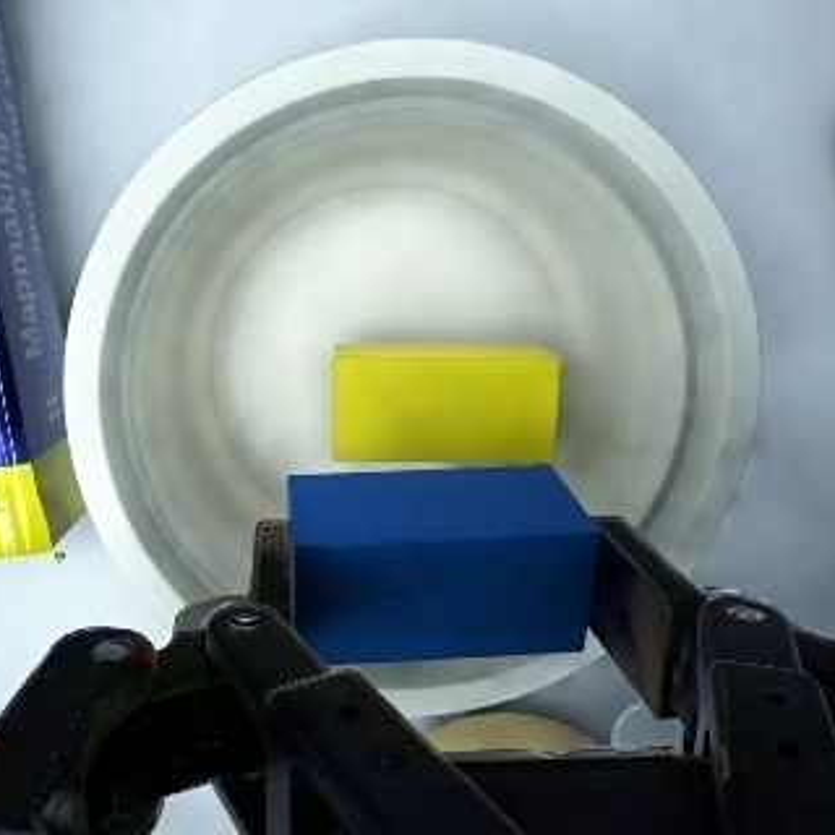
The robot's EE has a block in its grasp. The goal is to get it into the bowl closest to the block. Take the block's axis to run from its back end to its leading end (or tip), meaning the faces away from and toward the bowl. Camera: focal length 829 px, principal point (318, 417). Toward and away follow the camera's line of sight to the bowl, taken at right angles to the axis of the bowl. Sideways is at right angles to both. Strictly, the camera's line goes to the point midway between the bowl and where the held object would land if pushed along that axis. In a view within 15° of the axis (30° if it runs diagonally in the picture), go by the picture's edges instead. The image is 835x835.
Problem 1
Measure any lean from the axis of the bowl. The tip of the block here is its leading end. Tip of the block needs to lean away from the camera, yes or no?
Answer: Yes
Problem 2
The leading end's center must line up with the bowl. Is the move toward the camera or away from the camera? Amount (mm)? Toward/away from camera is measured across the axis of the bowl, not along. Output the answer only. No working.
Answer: Toward, 24 mm
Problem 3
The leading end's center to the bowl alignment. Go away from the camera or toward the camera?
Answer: Toward
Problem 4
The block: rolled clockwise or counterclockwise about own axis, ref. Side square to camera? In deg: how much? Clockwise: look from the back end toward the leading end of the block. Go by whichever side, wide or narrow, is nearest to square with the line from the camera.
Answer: Clockwise, 19.1 deg
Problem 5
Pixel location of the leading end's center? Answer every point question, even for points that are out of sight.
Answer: (418, 524)
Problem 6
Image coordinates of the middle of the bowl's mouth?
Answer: (414, 404)
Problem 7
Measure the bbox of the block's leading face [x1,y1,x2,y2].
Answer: [286, 463, 552, 584]
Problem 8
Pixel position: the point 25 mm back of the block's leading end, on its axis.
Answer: (441, 590)
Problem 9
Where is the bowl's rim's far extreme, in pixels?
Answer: (534, 660)
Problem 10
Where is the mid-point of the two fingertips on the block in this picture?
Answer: (431, 555)
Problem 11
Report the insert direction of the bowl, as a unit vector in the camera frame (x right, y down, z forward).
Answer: [-0.01, -0.21, 0.98]
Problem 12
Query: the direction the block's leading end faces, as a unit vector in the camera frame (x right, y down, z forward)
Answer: [-0.07, -0.39, 0.92]
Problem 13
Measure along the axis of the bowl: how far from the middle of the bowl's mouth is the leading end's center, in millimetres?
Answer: Unclear from nearly end-on: probably 1 to 21 mm. A look from the side would help.
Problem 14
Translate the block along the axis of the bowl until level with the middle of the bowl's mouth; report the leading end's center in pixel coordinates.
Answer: (414, 515)
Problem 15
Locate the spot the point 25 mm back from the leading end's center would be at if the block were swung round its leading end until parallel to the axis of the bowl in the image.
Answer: (435, 568)
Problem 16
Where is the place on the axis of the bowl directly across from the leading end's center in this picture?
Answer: (418, 410)
